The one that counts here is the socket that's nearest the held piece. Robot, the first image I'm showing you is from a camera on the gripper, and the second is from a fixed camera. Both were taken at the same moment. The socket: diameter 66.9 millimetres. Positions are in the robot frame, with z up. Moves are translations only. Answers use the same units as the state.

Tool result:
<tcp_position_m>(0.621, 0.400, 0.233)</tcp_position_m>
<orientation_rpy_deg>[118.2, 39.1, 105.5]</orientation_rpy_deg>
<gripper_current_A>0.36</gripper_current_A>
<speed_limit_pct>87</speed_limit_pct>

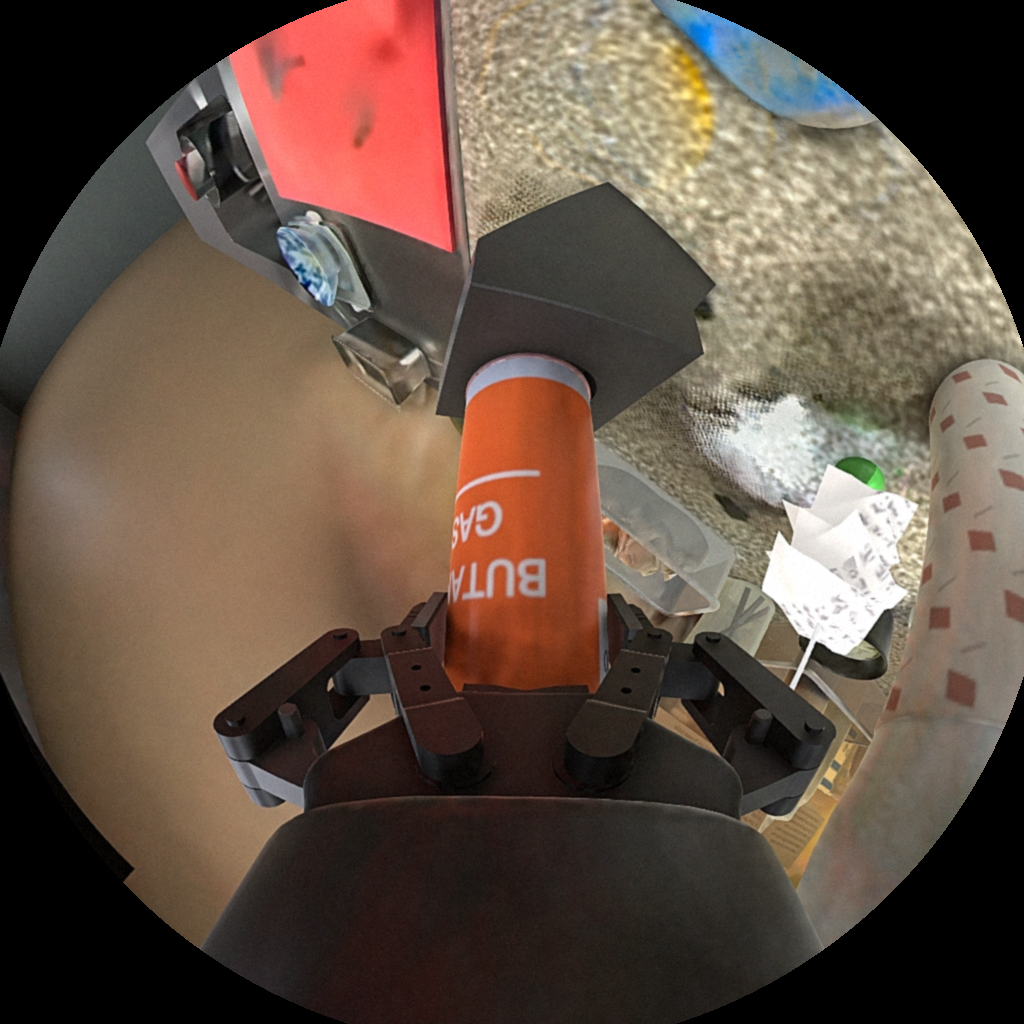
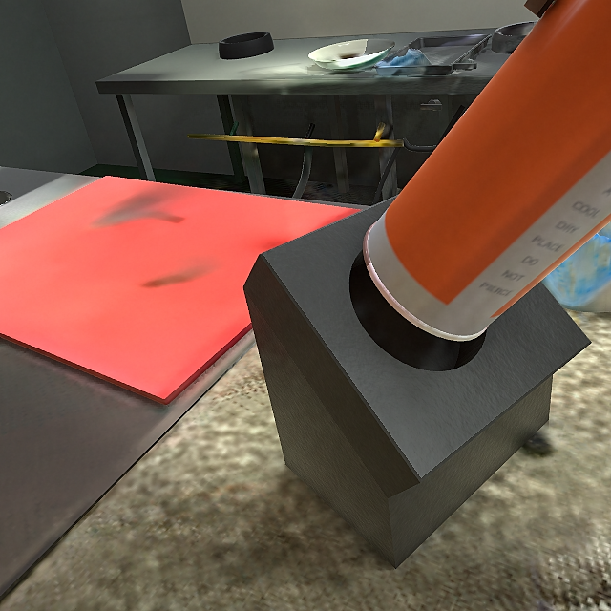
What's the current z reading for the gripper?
0.233 m
